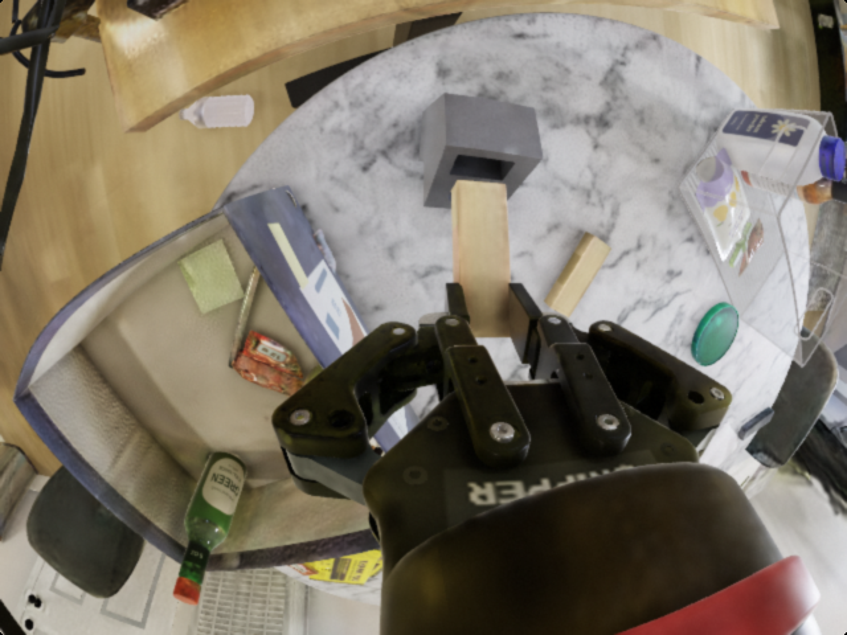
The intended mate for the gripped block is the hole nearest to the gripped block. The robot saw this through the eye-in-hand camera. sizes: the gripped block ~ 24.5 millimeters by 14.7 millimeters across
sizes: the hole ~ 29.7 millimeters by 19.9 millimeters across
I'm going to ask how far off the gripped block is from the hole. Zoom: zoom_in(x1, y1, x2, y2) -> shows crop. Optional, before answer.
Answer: zoom_in(340, 90, 610, 360)
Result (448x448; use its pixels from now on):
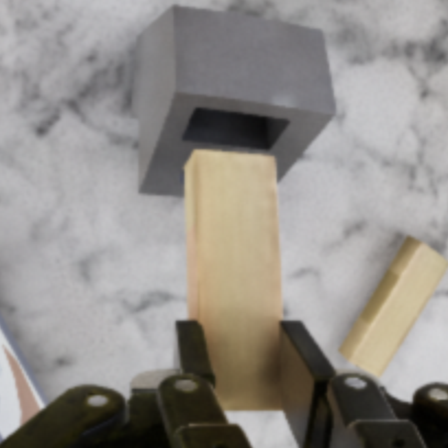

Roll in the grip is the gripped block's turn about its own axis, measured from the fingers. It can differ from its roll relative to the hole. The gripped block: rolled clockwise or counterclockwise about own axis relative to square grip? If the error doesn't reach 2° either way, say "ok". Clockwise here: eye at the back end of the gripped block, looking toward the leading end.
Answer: Clockwise

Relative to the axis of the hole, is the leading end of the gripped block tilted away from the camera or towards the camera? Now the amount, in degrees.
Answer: Towards, 7°

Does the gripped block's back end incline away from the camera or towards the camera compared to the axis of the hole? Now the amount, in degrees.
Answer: Away, 7°

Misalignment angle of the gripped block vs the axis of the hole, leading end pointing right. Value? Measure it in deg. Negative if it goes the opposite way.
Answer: 0

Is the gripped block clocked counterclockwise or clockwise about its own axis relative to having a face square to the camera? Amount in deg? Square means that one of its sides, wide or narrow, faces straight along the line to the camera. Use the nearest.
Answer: Clockwise, 17°

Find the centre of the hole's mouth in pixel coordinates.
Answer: [234, 130]

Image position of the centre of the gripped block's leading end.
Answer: [228, 160]

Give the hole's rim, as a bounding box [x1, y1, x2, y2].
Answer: [180, 107, 291, 150]

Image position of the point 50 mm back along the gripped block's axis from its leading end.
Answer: [234, 326]

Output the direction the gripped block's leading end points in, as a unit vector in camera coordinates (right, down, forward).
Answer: [-0.01, -1.00, 0.02]

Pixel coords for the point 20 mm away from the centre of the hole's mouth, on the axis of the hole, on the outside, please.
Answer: [238, 187]

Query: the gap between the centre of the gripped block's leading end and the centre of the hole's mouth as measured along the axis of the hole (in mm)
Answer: 11.0 mm

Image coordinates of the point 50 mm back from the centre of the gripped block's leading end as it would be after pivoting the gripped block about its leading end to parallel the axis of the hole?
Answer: [235, 322]

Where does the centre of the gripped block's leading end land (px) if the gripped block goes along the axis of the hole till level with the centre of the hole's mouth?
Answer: [226, 129]

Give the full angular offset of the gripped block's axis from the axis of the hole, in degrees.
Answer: 7°
